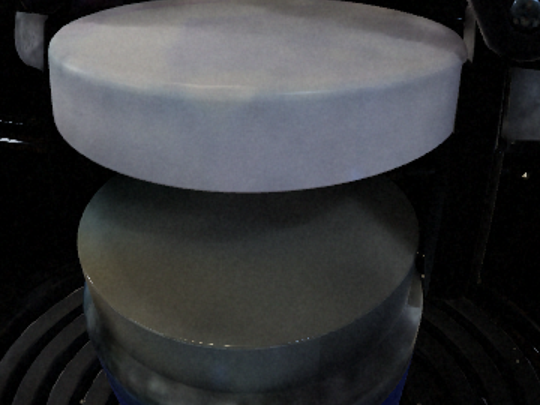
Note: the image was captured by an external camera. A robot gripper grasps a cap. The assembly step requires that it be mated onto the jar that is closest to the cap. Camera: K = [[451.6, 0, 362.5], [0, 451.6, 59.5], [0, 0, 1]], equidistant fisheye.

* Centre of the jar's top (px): (246, 210)
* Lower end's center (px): (257, 89)
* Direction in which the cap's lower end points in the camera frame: [-0.06, 0.96, 0.26]
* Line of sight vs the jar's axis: 54°
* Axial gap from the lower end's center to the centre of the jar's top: 19.6 mm
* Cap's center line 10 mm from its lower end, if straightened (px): (258, 30)
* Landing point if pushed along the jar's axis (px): (259, 188)

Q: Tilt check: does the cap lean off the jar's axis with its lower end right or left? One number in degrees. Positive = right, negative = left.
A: 0

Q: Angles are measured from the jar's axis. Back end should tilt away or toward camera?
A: toward

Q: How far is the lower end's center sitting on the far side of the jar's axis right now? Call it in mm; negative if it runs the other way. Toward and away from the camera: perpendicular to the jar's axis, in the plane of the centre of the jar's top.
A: 7.0

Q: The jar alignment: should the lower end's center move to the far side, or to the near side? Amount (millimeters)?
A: 7.0 mm to the near side

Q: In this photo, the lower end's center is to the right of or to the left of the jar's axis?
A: Right
